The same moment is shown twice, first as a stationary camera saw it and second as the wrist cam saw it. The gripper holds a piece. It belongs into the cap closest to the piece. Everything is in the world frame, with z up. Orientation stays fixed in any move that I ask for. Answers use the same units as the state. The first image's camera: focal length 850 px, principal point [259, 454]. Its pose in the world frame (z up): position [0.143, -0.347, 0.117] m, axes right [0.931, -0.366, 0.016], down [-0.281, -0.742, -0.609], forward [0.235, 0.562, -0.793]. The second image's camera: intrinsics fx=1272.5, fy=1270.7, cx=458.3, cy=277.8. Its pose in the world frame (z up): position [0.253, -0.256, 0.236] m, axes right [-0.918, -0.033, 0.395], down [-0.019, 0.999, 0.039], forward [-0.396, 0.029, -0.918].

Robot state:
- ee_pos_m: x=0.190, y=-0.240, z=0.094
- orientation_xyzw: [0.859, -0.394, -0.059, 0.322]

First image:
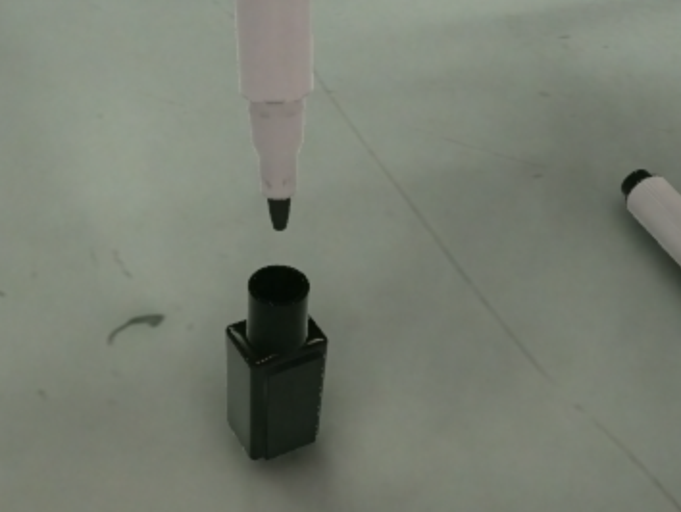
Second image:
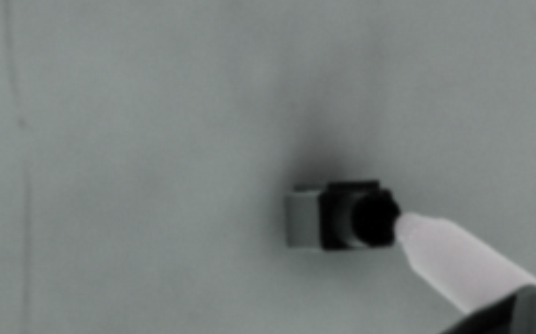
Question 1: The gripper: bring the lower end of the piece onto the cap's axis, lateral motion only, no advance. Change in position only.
x=0.000, y=0.000, z=0.000
